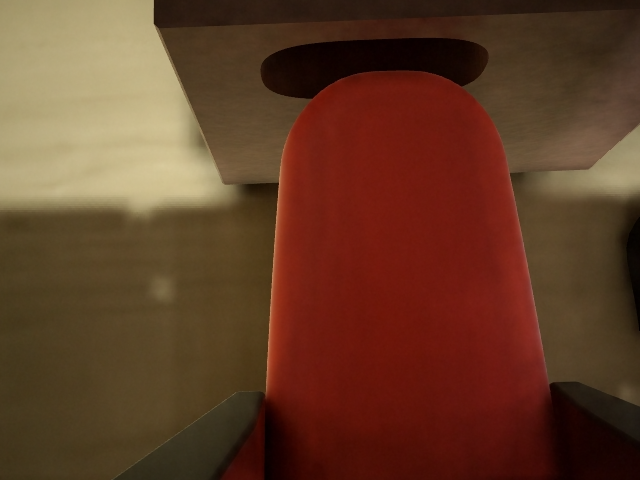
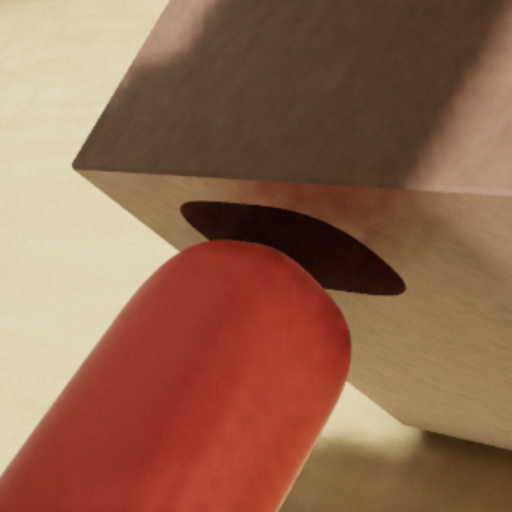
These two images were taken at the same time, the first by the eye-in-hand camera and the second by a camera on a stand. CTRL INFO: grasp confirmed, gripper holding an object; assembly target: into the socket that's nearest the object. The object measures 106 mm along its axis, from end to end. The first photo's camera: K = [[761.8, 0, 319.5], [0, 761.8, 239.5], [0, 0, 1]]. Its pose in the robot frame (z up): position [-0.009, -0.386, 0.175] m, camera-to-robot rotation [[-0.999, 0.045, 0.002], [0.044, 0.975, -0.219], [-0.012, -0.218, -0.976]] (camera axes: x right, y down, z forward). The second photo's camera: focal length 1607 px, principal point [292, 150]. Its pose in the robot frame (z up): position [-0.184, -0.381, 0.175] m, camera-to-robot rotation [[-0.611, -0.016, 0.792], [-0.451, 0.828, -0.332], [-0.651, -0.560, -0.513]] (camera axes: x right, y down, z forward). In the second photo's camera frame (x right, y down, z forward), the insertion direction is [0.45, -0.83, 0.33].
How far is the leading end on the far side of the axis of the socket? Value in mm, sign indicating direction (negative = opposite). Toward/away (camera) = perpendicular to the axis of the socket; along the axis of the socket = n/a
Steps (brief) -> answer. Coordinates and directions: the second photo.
The second photo: leading end at [284, 265], socket at [288, 248]
The first photo: leading end at [386, 85], socket at [373, 70]
Let g be the gap along the axis, d the offset away from the second photo's camera, and s the offset to the right in the second photo
s ≈ 0.6 mm
In the second photo it looks 2.3 mm out along the axis: 0.96 g + 0.28 d = 2.3
In the first photo it looks 2.0 mm across the axis (right is positive): -0.87 d + 0.5 s = 2.0
Solving: g = 3.0 mm, d = -2.0 mm
Answer: -2.0

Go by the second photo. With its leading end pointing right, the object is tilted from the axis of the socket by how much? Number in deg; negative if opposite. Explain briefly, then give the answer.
Leading end at [284, 265]
30 mm back along its center line: [156, 463]
If it were straight, that would be at [173, 474]
The difference has a component of 20.4 px left
At about 8.2 px/mm, that's 20.4 / 8.2 = 2.5 mm
Its back end leans asin(2.5 / 30) = 5° that way, so its leading end points right
Answer: 5

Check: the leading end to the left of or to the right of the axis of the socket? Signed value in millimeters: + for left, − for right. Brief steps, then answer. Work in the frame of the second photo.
Leading end at [284, 265], socket at [288, 248]
Gap along the axis ≈ 2.9 mm
Pushed straight in, it lands at [294, 246]
Its miss has a component of 4.6 px right
Scale that way ≈ 7.71 px/mm
Offset = 4.6 / 7.71 = 0.6 mm
Answer: -0.6

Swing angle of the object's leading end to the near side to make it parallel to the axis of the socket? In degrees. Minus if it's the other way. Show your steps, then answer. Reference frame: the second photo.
Leading end at [284, 265]
30 mm back along its center line: [156, 463]
If it were straight, that would be at [173, 474]
The difference has a component of 1.2 px to the near side
At about 1.08 px/mm, that's 1.2 / 1.08 = 1.1 mm
Its back end leans asin(1.1 / 30) = 2° that way, so its leading end points to the far side
Answer: 2
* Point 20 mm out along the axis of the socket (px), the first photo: [381, 189]
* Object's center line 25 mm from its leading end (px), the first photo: [395, 232]
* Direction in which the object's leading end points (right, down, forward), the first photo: [-0.03, -0.95, 0.31]
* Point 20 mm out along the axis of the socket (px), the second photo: [216, 382]
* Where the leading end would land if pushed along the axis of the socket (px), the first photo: [385, 68]
